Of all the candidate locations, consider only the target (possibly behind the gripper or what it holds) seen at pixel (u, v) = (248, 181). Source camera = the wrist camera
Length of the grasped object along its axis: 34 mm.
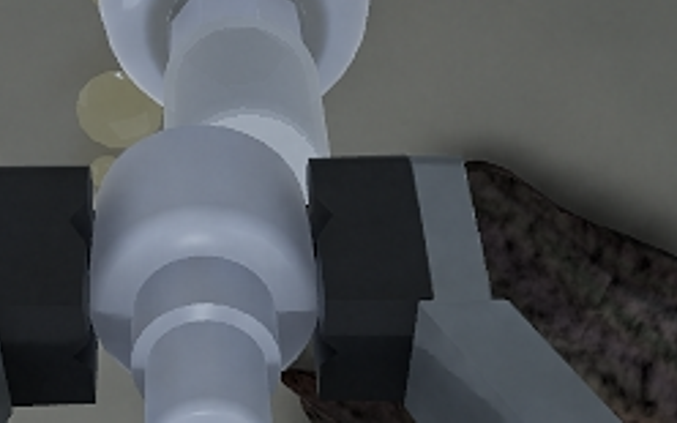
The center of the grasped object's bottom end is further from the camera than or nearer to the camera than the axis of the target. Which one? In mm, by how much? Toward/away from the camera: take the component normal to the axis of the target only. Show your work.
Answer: Leading end at [200, 217], target at [248, 181]
Gap along the axis ≈ 1.9 mm
Pushed straight on, it lands at [200, 207]
Its miss has a component of 24.4 px further from the camera
Scale that way ≈ 8.51 px/mm
Offset = 24.4 / 8.51 = 2.9 mm
Answer: further, 2.9 mm

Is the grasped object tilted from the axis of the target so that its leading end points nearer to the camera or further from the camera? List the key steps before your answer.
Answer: If it were straight, the grasped object would be seen about 31° from end-on
It's seen about 34° from end-on
Its back end leans 34 - 31 = 3° further from the camera, so its leading end points nearer to the camera
Answer: nearer

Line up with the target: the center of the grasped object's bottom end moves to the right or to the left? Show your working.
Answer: Leading end at [200, 217], target at [248, 181]
Gap along the axis ≈ 1.9 mm
Pushed straight on, it lands at [200, 207]
Its miss has a component of 49.6 px to the left
Scale that way ≈ 9.66 px/mm
Offset = 49.6 / 9.66 = 5.1 mm
Answer: right

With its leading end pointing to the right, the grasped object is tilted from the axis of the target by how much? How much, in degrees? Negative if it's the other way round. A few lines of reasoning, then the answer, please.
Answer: Leading end at [200, 217]
20 mm back along its center line: [205, 343]
If it were straight, that would be at [202, 334]
The difference has a component of 2.5 px to the right
At about 11.11 px/mm, that's 2.5 / 11.11 = 0.2 mm
Its back end leans asin(0.2 / 20) = 1° that way, so its leading end points to the left
Answer: -1

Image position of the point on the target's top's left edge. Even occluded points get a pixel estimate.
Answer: [168, 183]
